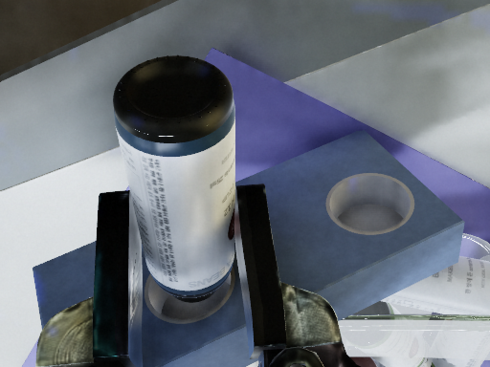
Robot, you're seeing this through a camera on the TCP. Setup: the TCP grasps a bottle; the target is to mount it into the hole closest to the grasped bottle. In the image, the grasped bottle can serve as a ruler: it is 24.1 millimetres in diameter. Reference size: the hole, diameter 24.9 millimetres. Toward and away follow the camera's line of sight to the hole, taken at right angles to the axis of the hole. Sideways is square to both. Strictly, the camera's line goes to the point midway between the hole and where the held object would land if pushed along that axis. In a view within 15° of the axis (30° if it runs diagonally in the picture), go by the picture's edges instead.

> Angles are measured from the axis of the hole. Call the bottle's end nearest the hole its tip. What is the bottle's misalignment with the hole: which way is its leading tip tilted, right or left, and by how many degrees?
Left, 8 degrees
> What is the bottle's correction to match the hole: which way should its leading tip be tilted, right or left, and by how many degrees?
Right, 8 degrees
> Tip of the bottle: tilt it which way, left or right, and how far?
8° to the right
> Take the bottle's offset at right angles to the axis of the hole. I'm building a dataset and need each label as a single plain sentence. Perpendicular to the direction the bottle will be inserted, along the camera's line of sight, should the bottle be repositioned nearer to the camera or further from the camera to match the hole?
It should be repositioned further from the camera.
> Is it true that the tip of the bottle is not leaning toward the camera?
Yes
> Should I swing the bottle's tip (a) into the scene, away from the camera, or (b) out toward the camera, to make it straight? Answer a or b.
b
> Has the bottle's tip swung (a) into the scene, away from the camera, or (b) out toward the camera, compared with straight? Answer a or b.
a
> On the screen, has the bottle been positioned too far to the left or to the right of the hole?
It has been positioned too far to the right.
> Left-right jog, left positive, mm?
1.5 mm
